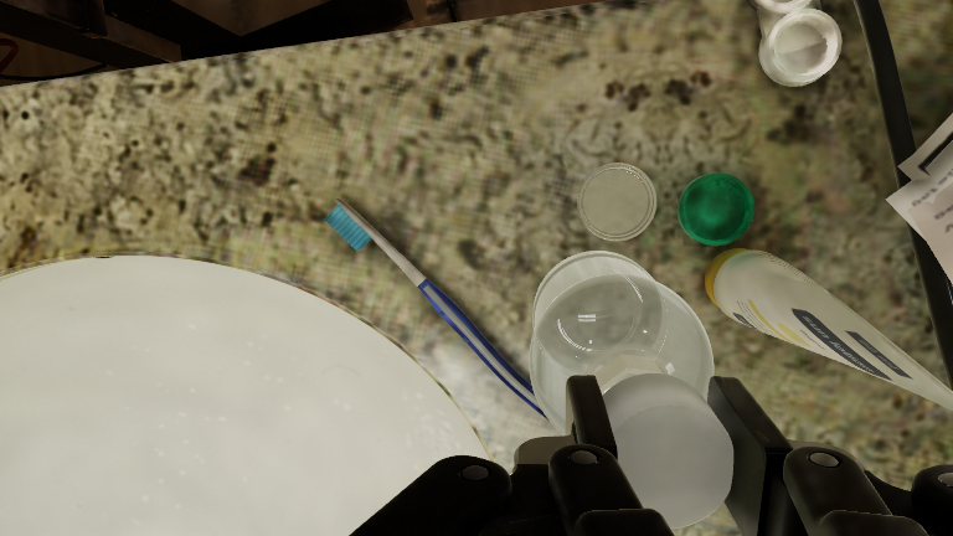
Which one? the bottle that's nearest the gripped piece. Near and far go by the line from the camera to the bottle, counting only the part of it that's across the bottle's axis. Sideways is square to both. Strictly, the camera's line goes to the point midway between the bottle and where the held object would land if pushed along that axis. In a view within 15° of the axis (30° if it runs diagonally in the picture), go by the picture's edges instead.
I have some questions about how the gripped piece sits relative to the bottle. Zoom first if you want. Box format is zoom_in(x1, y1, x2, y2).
zoom_in(520, 290, 720, 490)
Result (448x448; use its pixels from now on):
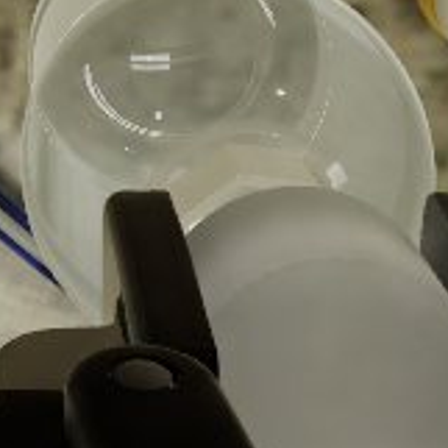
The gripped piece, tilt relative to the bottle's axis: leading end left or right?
Left
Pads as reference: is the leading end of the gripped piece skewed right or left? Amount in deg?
Left, 1°
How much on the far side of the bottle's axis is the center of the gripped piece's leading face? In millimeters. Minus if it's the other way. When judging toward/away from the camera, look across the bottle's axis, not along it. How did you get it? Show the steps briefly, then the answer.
Leading end at (293, 318), bottle at (267, 269)
Gap along the axis ≈ 22.3 mm
Pushed straight on, it lands at (266, 254)
Its miss has a component of 14.9 px towards the camera
Scale that way ≈ 8.35 px/mm
Offset = 14.9 / 8.35 = 1.8 mm
Answer: -1.8
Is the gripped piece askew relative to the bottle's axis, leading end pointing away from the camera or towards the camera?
Towards
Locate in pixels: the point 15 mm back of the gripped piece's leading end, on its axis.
(325, 384)
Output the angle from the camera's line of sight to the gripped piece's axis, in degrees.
26°
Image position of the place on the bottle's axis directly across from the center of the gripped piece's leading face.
(293, 335)
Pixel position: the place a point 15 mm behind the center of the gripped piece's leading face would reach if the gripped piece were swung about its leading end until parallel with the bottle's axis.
(315, 371)
